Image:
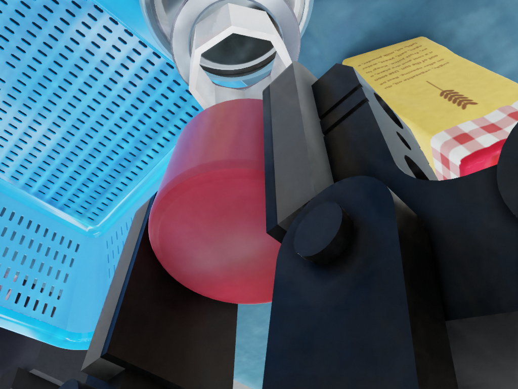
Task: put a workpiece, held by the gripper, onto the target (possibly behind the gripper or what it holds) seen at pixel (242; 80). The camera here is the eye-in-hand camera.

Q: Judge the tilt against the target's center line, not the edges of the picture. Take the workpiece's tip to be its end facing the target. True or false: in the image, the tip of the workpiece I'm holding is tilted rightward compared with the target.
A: True

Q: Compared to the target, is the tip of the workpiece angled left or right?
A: Right.

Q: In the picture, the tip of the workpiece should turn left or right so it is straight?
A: left

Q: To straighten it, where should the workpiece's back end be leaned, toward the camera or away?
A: It should be leaned away from the camera.

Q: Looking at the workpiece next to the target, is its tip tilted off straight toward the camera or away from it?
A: Its tip is tilted off away from the camera.

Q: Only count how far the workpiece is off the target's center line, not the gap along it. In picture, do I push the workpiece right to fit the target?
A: Yes

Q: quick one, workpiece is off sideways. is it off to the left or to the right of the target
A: to the left

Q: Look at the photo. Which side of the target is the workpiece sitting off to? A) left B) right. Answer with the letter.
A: A

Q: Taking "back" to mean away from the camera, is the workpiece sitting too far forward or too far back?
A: too far back
